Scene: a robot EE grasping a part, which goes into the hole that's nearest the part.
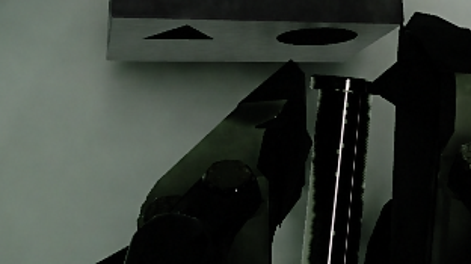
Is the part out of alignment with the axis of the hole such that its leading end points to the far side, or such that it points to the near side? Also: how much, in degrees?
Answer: near side, 8°
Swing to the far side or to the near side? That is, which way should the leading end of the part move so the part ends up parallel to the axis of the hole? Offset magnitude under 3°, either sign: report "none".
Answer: far side
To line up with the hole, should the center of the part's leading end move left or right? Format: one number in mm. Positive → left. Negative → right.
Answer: 6.3
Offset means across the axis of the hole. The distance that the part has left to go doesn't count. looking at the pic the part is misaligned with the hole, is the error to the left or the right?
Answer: to the right
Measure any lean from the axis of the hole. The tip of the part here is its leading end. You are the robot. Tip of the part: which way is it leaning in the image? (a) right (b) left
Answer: a
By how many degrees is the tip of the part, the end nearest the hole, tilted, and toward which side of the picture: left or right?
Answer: 8° to the right
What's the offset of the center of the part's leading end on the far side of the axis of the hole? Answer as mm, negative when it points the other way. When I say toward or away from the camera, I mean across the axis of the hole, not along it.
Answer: -2.0
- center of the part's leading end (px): (347, 78)
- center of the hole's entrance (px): (317, 37)
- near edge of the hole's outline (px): (316, 28)
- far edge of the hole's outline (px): (318, 45)
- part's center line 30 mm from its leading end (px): (333, 220)
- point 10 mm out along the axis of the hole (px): (318, 81)
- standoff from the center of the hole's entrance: 9.9 mm
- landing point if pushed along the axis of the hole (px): (345, 33)
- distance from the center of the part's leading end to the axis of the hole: 6.6 mm
